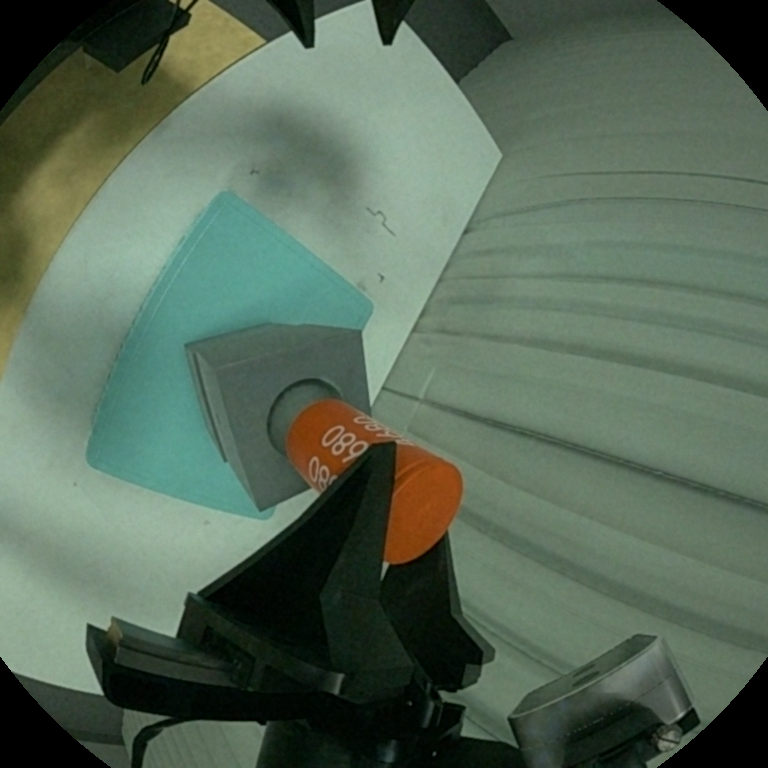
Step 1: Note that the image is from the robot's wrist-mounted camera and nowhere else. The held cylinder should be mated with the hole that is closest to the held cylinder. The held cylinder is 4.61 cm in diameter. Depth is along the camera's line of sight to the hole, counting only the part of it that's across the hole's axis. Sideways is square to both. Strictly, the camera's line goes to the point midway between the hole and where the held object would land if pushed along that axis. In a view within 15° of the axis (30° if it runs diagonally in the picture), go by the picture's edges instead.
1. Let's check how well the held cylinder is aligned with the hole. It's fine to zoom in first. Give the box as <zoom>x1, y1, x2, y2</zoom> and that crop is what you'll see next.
<zoom>200, 290, 500, 590</zoom>
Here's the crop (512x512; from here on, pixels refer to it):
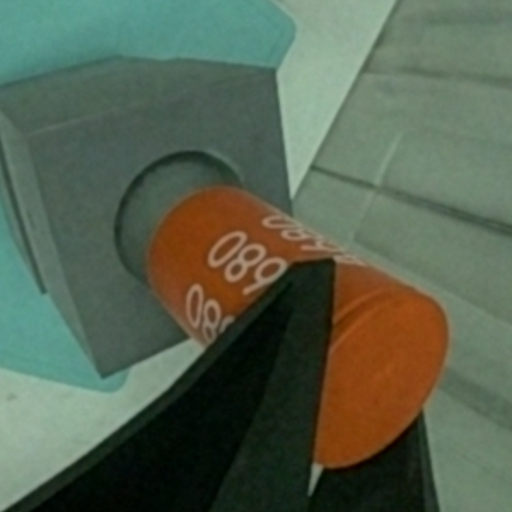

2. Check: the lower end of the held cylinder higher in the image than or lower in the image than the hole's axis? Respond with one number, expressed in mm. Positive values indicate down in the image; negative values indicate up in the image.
3.1

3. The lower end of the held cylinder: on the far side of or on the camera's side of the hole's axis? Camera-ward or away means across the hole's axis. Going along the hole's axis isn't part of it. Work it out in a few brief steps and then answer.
Leading end at (212, 253), hole at (185, 224)
Gap along the axis ≈ 15.0 mm
Pushed straight in, it lands at (191, 239)
Its miss has a component of 13.1 px away from the camera
Scale that way ≈ 2.43 px/mm
Offset = 13.1 / 2.43 = 5.4 mm
=> far side
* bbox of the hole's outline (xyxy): [115, 150, 246, 292]
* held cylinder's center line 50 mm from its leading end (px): (302, 327)
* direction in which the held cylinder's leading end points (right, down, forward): [-0.60, -0.25, 0.76]
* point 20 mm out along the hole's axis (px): (214, 243)
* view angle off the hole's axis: 33°
